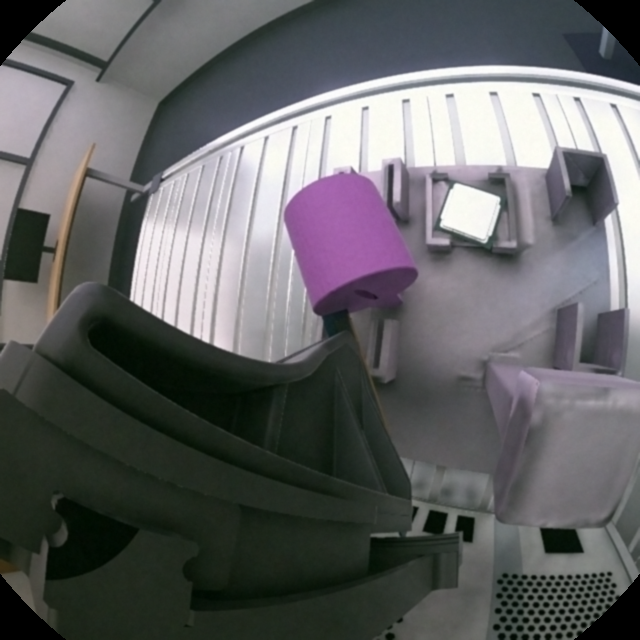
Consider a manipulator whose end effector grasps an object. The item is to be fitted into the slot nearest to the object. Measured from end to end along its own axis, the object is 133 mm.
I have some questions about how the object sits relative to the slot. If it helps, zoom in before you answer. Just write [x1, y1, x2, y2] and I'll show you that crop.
[200, 220, 390, 410]
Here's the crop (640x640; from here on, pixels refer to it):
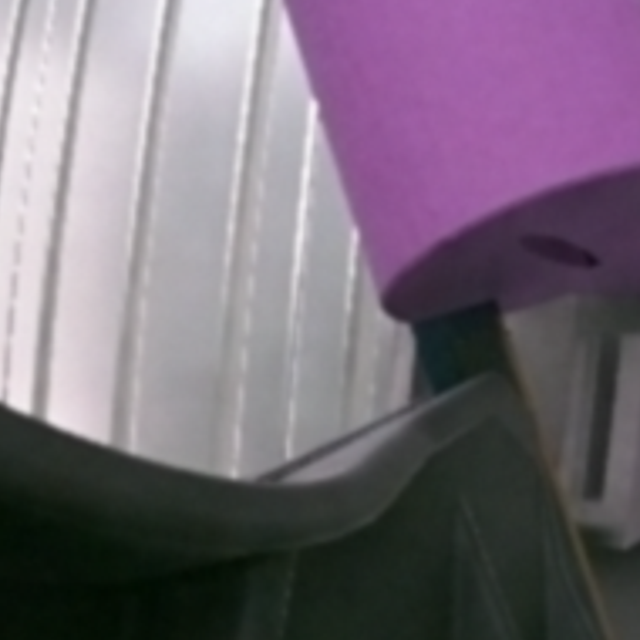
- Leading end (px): x=456, y=309
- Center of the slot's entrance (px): x=563, y=252
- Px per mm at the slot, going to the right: 6.8
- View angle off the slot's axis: 75°
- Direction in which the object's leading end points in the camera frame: [-0.34, -0.94, 0.02]
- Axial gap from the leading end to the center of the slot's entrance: 4 mm
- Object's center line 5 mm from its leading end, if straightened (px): x=467, y=342
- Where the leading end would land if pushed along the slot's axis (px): x=447, y=284
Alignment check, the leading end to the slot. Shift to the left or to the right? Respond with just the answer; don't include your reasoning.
Right
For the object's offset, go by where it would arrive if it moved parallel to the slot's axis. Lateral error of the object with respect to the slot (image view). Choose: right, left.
Left
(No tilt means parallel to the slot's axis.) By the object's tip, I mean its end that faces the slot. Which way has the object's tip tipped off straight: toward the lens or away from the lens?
Toward the lens, by 13°.
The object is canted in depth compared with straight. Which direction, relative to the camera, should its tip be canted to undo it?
Away from the camera
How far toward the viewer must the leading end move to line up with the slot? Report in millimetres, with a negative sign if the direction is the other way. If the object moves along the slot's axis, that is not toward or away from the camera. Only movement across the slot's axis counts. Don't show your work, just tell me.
-5
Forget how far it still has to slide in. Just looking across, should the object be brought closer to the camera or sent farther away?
farther away
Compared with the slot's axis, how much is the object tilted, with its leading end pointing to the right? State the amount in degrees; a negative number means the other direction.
0
